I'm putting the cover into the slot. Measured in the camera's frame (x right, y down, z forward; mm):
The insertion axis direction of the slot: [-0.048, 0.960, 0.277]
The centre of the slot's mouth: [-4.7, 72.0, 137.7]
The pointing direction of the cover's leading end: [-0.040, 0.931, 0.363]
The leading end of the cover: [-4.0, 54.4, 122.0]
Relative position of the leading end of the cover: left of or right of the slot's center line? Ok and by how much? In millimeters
0 mm
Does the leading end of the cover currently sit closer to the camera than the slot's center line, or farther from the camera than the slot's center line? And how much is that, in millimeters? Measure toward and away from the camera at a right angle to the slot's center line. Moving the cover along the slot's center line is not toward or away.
Closer, 10 mm
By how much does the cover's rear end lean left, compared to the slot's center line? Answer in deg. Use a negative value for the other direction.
0
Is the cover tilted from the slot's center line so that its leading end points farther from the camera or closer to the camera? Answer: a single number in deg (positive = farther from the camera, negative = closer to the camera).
5
